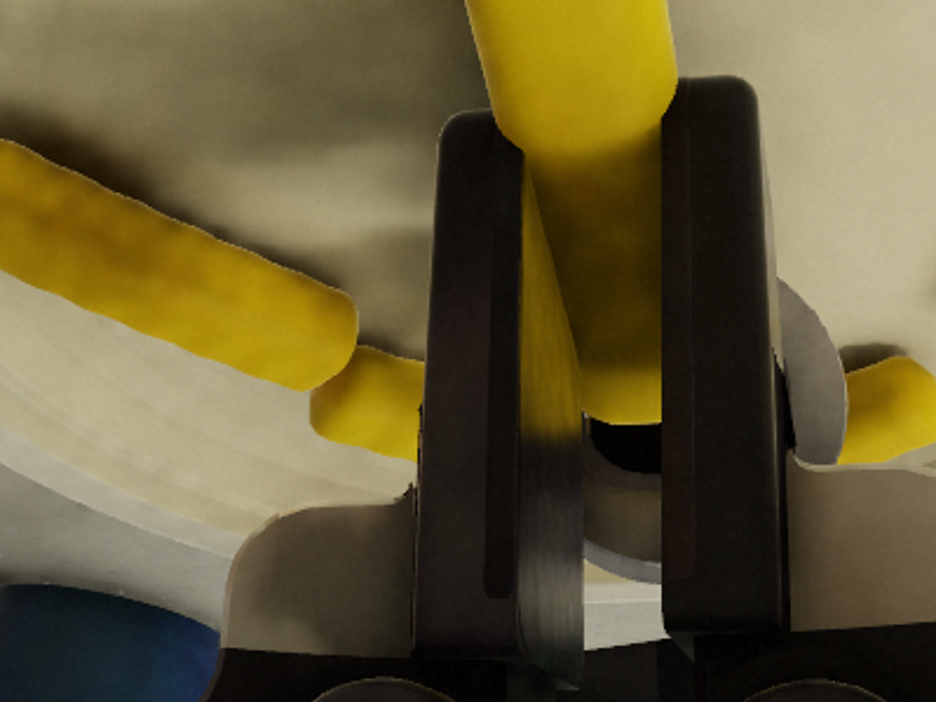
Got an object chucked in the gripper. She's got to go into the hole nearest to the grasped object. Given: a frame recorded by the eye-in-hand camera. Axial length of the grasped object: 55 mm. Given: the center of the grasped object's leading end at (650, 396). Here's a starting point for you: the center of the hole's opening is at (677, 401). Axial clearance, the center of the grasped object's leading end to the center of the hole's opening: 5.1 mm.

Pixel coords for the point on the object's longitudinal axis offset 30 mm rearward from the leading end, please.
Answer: (593, 128)
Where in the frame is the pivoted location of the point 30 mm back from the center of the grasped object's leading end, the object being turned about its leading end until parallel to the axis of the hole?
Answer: (653, 284)
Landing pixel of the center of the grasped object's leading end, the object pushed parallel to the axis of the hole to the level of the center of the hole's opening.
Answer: (650, 409)
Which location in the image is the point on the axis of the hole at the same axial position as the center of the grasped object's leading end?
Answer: (679, 387)
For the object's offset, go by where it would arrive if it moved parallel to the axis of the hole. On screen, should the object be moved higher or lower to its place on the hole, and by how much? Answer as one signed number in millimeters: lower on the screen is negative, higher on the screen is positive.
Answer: +0.7 mm
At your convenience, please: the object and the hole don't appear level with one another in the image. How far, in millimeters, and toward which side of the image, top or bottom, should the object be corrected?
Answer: Toward the top, 0.7 mm
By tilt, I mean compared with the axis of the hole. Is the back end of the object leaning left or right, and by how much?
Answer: Left, 7.4°
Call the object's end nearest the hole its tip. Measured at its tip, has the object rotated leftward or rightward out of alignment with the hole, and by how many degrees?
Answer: Rightward, 7.4°
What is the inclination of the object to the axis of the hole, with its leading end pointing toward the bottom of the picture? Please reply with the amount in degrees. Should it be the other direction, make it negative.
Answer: 24.5
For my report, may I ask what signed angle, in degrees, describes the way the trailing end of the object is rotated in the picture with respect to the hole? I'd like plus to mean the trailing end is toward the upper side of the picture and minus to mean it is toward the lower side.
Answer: +24.5°
